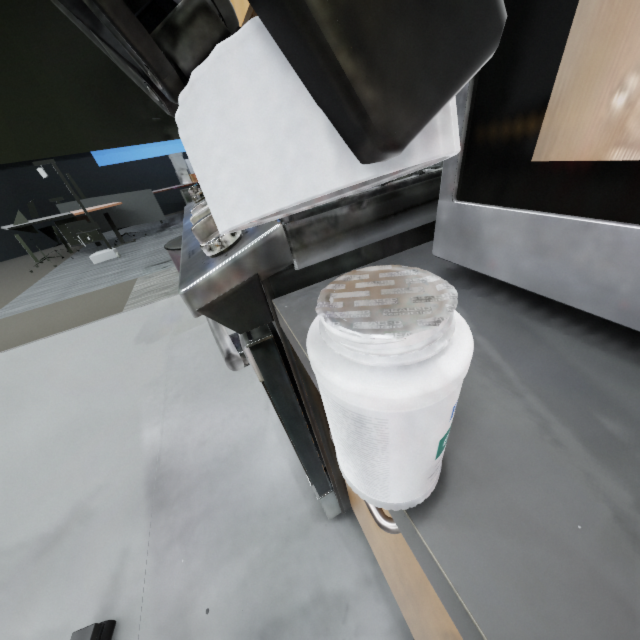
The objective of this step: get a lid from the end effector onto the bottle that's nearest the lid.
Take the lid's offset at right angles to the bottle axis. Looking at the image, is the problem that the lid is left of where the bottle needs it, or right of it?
It's left of it.
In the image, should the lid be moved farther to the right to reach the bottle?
Yes
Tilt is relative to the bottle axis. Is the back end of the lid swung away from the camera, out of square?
Yes
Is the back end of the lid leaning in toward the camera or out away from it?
away
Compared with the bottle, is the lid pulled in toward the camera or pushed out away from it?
Pulled in
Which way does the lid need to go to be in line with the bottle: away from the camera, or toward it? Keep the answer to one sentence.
It needs to go away from the camera.
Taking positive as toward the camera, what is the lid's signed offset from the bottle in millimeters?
+4 mm
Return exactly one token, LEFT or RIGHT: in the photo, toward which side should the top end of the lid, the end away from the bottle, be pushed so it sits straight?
RIGHT
